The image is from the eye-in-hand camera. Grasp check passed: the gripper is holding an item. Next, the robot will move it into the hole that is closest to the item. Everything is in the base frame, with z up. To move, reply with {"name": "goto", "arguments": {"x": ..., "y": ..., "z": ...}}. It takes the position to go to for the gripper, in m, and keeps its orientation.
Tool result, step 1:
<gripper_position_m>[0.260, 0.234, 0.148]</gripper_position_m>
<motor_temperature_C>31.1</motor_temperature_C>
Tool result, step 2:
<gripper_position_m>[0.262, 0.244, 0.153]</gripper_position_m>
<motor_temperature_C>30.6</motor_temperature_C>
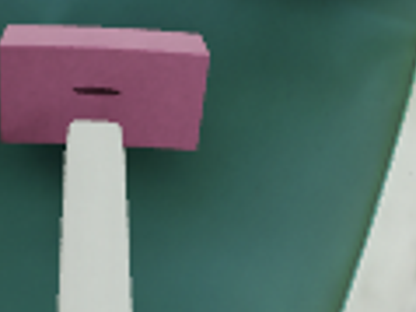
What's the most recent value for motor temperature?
30.6 C

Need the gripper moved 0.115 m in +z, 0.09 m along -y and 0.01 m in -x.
{"name": "goto", "arguments": {"x": 0.252, "y": 0.154, "z": 0.268}}

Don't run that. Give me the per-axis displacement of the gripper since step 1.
[0.002, 0.010, 0.005]
